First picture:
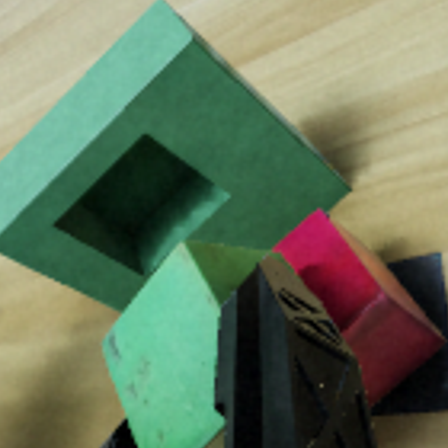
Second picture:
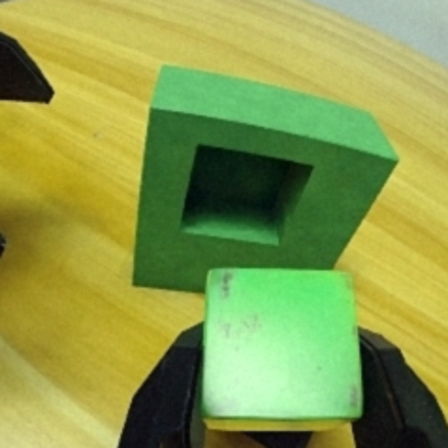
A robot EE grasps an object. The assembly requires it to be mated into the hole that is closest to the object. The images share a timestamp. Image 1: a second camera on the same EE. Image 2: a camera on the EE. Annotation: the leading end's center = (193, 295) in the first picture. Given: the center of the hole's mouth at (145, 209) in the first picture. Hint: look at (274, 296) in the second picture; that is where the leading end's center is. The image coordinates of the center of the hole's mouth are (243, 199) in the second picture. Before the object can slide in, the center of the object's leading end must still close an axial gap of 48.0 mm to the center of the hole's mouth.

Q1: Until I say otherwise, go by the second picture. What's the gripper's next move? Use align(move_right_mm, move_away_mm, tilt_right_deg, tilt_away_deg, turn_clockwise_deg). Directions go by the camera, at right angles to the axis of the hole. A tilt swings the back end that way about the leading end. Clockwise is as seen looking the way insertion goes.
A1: align(-6.9, 0.8, 6, -12, 14)

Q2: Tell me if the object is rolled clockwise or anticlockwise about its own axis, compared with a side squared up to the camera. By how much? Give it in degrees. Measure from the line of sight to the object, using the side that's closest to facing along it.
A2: Clockwise, 6°
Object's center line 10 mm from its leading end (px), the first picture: (209, 325)
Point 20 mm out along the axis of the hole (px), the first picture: (160, 247)
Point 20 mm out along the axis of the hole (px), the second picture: (246, 236)
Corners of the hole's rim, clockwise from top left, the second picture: (197, 143), (315, 166), (278, 245), (178, 231)
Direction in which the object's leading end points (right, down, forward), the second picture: [0.02, -0.90, 0.43]
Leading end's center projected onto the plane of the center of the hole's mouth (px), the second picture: (260, 196)
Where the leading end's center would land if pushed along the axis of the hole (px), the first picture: (151, 193)

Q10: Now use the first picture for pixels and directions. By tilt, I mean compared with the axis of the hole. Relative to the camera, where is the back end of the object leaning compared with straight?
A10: Away from the camera

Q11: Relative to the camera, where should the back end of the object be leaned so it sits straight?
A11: Toward the camera
